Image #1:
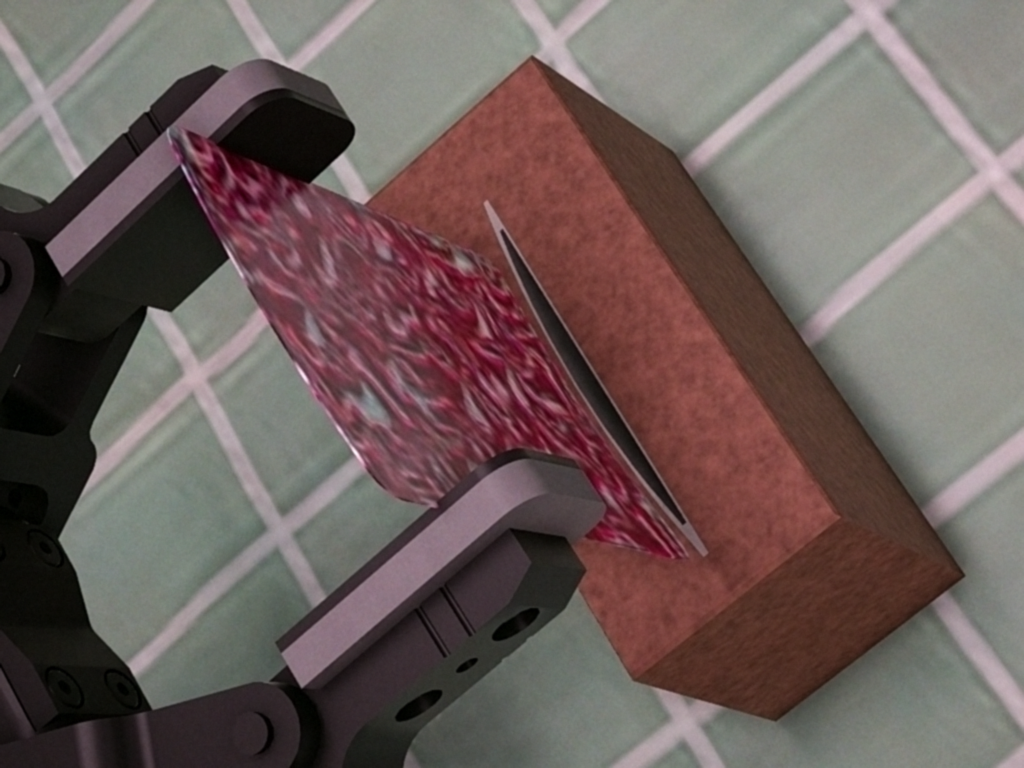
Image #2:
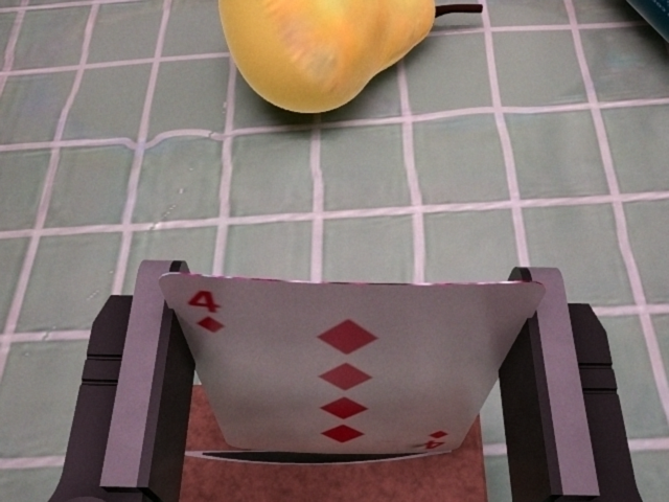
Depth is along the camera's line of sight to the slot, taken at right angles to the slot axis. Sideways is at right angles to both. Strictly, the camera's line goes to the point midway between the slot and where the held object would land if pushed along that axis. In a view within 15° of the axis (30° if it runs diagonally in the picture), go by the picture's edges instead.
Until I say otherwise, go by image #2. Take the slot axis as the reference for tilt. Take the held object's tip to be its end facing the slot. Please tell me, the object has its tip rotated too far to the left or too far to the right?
Too far to the left.
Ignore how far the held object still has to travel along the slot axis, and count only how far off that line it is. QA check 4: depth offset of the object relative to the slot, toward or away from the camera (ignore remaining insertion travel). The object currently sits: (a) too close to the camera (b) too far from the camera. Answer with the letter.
a
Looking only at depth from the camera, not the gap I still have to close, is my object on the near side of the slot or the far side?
It's on the near side.
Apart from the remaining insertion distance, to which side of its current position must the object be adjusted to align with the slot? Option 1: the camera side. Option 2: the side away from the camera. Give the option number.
2
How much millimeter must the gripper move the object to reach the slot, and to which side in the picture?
7.5 mm to the left
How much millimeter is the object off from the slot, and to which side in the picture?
7.5 mm to the right
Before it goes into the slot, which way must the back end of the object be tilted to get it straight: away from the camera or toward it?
The back end must be tilted 2° away from the camera.
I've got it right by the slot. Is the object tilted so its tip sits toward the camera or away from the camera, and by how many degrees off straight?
Tip away from the camera, 2°
